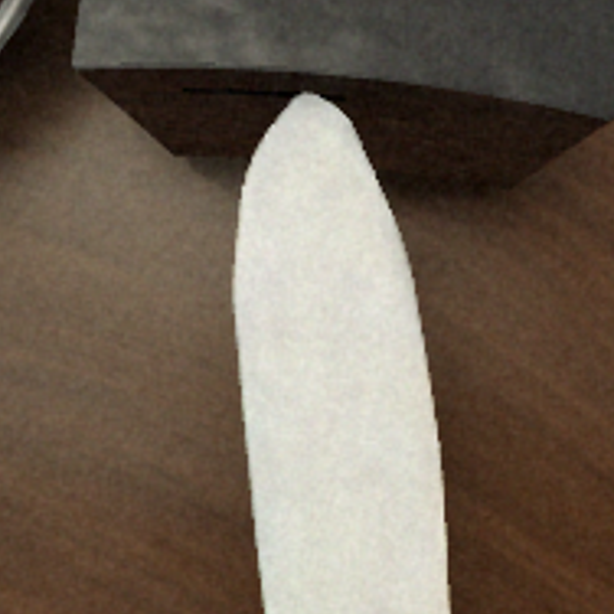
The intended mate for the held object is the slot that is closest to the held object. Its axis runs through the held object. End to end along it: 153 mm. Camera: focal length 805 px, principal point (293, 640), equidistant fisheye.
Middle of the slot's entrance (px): (263, 93)
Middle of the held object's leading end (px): (308, 93)
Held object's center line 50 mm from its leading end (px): (332, 463)
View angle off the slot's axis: 74.6°
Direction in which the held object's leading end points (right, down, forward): [-0.07, -0.92, -0.38]
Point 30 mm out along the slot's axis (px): (243, 294)
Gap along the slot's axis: 2 mm
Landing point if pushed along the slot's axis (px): (309, 78)
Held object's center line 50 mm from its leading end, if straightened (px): (271, 461)
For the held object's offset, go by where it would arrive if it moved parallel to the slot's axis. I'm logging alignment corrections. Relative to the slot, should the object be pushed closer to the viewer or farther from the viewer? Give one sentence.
It should be pushed farther from the viewer.
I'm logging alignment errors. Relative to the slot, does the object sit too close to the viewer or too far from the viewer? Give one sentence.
It sits too close to the viewer.
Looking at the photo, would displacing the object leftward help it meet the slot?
Yes
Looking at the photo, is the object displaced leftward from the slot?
No
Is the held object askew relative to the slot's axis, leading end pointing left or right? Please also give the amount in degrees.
Left, 9.2°
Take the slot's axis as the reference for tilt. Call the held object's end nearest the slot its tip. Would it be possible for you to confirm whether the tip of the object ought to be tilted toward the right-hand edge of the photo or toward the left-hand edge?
It ought to be tilted toward the right-hand edge.
